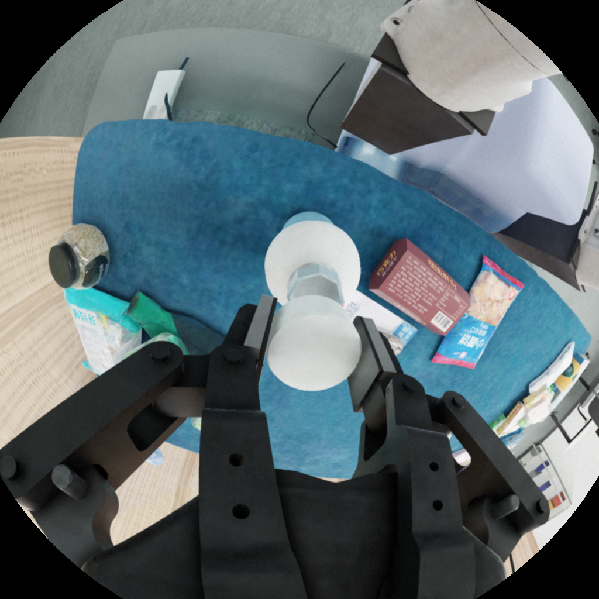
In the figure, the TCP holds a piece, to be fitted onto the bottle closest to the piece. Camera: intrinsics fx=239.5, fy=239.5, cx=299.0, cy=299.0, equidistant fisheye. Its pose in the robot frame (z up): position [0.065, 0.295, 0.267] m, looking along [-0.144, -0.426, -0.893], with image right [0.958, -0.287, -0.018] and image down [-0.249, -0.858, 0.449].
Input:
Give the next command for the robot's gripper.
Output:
Tilt the piece's back end 3.0 degrees left and 5.7 degrees away from the camera, pivoting on its leading end. Move the piece 0.3 cm right and 0.3 cm towards the camera. Then push it straight on.

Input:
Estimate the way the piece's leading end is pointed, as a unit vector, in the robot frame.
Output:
[-0.07, -0.09, -0.99]

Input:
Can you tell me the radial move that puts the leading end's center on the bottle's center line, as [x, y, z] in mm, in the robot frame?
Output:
[3.8, 2.4, 0.0]

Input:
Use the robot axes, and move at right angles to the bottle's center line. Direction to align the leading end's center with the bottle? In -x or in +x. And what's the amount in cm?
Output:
+x, 0.4 cm

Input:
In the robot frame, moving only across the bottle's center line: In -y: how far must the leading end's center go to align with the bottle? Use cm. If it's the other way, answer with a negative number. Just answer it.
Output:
-0.2
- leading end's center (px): (311, 334)
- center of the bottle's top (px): (315, 299)
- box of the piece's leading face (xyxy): [269, 295, 352, 367]
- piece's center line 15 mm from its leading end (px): (314, 353)
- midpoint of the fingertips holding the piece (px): (313, 332)
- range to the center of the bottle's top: 12.5 cm
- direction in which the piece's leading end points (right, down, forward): [-0.03, -0.35, 0.93]
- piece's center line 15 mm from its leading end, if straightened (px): (312, 356)
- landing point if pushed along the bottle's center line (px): (310, 305)
